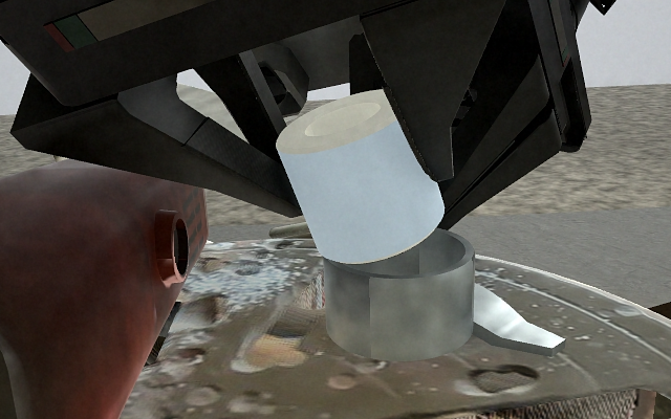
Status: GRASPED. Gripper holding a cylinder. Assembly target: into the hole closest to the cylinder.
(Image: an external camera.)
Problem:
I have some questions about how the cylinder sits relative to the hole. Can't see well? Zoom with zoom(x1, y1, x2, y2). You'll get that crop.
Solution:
zoom(210, 30, 550, 370)
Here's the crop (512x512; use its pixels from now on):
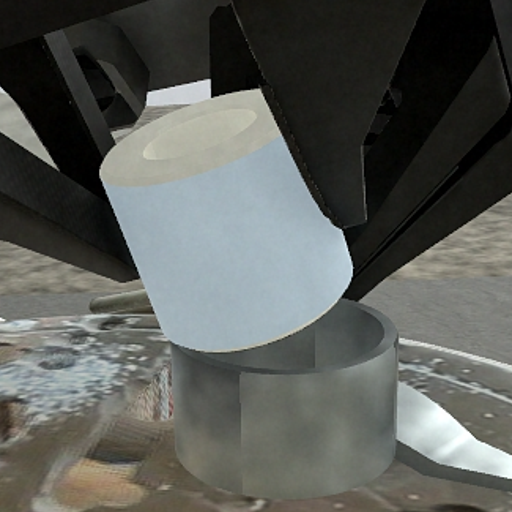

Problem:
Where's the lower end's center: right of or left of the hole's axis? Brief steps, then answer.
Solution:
Lower end at [257, 300], hole at [283, 329]
Gap along the axis ≈ 6.0 mm
Pushed straight in, it lands at [258, 332]
Its miss has a component of 25.2 px left
Scale that way ≈ 5.72 px/mm
Offset = 25.2 / 5.72 = 4.4 mm
Final answer: left

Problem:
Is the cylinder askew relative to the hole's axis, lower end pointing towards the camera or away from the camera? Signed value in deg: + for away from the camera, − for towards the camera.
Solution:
+8

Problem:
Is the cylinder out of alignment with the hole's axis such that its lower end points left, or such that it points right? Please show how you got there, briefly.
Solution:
Lower end at [257, 300]
30 mm back along its center line: [202, 142]
If it were straight, that would be at [254, 127]
The difference has a component of 52.2 px left
At about 6.15 px/mm, that's 52.2 / 6.15 = 8.5 mm
Its upper end leans asin(8.5 / 30) = 16° that way, so its lower end points right
Final answer: right
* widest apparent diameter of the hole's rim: 200 px
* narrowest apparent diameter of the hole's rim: 73 px
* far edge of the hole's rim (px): [281, 295]
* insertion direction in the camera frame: [0.04, 0.95, 0.31]
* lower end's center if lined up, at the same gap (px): [283, 297]
